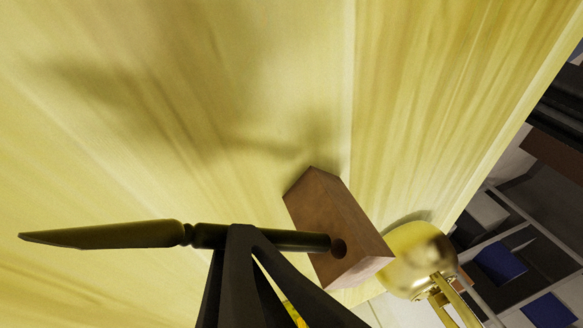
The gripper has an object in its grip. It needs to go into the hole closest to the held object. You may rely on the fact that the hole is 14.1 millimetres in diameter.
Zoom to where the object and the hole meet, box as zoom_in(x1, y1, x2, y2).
zoom_in(290, 190, 390, 290)
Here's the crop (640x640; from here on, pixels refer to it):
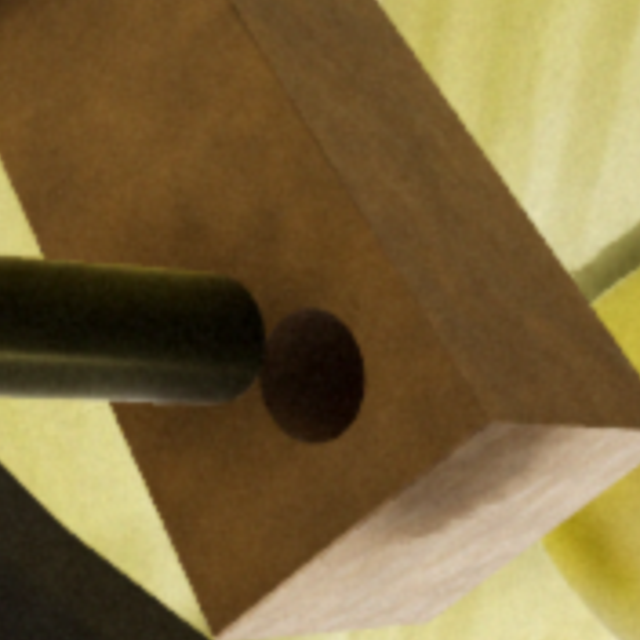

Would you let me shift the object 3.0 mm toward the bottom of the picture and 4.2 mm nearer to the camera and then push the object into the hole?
Not yet. Tilt the object's rear end 2° toward the top of the picture, pivoting on its leading end. Then make that move, and push it straight in.
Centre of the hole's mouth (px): [311, 375]
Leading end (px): [219, 338]
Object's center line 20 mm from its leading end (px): [93, 334]
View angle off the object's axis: 39°

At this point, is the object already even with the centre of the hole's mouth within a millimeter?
No
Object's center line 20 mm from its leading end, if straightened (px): [94, 325]
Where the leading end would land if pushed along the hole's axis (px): [281, 344]
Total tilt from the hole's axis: 2°
